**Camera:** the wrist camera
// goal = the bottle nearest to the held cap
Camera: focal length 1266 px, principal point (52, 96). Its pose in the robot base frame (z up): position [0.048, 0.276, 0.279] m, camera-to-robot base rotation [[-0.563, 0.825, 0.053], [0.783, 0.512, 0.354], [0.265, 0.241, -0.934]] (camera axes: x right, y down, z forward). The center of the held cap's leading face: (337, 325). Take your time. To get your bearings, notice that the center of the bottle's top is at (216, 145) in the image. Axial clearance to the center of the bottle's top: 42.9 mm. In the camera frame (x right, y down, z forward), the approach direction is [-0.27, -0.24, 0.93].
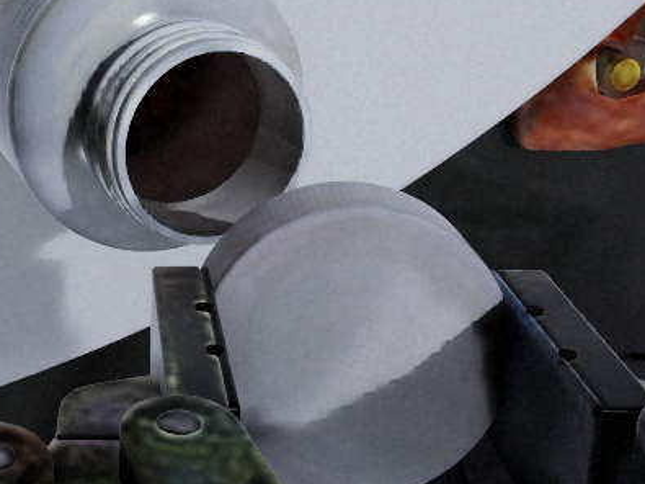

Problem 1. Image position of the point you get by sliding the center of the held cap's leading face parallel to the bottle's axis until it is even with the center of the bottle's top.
(213, 218)
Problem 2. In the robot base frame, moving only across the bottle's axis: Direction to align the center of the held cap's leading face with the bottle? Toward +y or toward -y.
-y
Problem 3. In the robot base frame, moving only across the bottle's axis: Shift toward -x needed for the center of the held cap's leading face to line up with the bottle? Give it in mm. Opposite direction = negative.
10.3
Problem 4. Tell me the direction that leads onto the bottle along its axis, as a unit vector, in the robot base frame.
[0.00, 0.00, -1.00]
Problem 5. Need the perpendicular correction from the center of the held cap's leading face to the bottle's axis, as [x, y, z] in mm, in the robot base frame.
[-10.3, -7.2, 0.0]
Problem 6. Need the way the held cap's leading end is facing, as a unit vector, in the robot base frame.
[-0.13, 0.25, -0.96]
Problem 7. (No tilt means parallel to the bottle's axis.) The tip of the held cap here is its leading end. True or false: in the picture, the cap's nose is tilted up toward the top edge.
False
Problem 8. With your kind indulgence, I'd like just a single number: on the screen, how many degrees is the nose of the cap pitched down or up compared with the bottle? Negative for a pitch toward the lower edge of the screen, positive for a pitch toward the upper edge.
-2.1°
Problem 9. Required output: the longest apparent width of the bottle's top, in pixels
214 px
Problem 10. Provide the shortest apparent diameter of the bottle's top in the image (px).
188 px
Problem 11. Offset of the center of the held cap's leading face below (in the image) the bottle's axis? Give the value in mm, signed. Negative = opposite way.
12.5
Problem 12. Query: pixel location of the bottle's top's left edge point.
(114, 153)
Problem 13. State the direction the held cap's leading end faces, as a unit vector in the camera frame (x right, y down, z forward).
[0.01, -0.21, 0.98]
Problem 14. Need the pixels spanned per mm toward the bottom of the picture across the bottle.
5.9
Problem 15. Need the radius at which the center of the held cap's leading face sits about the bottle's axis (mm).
12.5 mm
